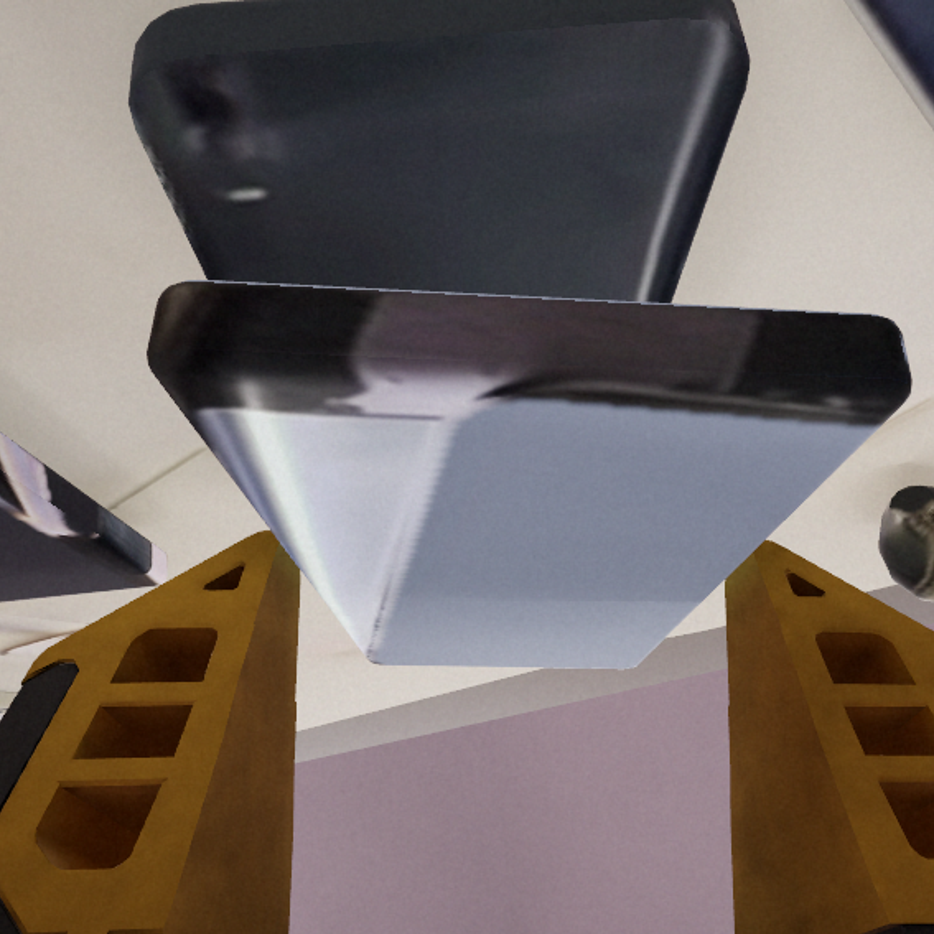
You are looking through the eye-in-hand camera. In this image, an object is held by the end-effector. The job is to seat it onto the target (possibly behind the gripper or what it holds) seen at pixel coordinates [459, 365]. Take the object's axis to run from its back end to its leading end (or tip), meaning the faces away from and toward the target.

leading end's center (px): (504, 535)
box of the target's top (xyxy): [83, 24, 775, 517]
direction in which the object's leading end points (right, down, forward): [-0.01, -0.92, 0.40]
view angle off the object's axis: 71°
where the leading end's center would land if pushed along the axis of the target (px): (486, 363)
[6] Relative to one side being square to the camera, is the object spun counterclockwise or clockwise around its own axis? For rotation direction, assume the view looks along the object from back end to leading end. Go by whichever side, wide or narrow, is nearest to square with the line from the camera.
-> clockwise
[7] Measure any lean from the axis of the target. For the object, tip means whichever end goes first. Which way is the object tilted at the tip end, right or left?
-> Right
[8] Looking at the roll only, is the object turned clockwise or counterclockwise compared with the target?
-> clockwise
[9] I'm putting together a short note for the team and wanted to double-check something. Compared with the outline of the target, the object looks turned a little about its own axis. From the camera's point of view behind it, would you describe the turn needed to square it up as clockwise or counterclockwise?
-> Counterclockwise
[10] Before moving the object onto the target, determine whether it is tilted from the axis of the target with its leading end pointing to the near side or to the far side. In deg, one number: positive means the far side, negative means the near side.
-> 0
